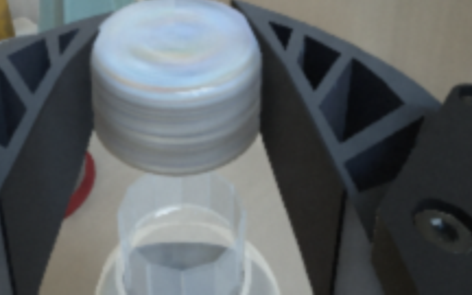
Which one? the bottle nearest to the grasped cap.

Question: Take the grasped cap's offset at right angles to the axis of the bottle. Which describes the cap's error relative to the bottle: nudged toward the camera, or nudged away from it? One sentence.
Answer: It's nudged toward the camera.

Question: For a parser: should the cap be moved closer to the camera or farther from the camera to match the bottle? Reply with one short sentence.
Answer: It should be moved farther from the camera.

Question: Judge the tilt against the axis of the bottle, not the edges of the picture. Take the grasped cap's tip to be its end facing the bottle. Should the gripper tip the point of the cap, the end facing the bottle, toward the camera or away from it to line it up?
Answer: Toward the camera

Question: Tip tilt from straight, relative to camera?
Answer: 4° away from the camera.
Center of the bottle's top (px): (181, 212)
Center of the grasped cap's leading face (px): (177, 106)
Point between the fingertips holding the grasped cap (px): (175, 24)
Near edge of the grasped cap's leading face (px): (180, 179)

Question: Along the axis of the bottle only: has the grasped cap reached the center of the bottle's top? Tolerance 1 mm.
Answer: No
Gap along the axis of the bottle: 36.8 mm
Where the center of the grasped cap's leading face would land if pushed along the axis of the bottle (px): (181, 220)
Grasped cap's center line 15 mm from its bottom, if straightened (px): (175, 53)
